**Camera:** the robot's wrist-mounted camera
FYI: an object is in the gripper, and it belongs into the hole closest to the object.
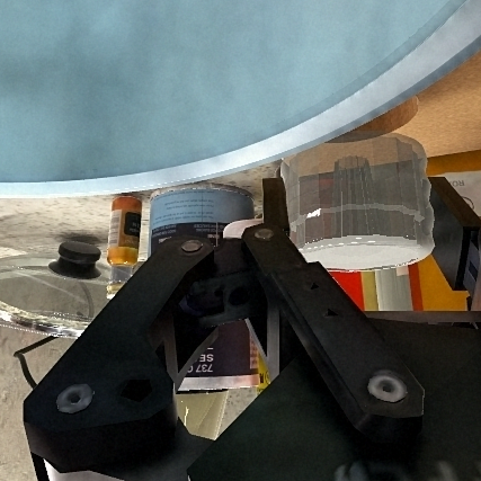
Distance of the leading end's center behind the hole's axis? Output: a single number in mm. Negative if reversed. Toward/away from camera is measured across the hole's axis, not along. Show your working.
Leading end at (351, 161), hole at (347, 115)
Gap along the axis ≈ 19.5 mm
Pushed straight in, it lands at (346, 112)
Its miss has a component of 3.2 px toward the viewer
Scale that way ≈ 1.21 px/mm
Offset = 3.2 / 1.21 = 2.6 mm
Answer: -2.6

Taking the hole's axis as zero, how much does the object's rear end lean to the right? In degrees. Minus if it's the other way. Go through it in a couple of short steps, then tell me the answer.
Leading end at (351, 161)
30 mm back along its center line: (358, 244)
If it were straight, that would be at (359, 245)
The difference has a component of 1.2 px to the left
At about 3.08 px/mm, that's 1.2 / 3.08 = 0.4 mm
Its rear end leans asin(0.4 / 30) = 1° that way, so its leading end points to the right
Answer: -1

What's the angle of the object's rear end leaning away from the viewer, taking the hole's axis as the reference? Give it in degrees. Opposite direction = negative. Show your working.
If it were straight, the object would be seen about 69° from end-on
It's seen about 67° from end-on
Its rear end leans 69 - 67 = 2° toward the viewer, so its leading end points away from the viewer
Answer: -2

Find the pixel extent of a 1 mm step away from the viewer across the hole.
1.2

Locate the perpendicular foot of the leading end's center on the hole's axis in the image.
(351, 164)
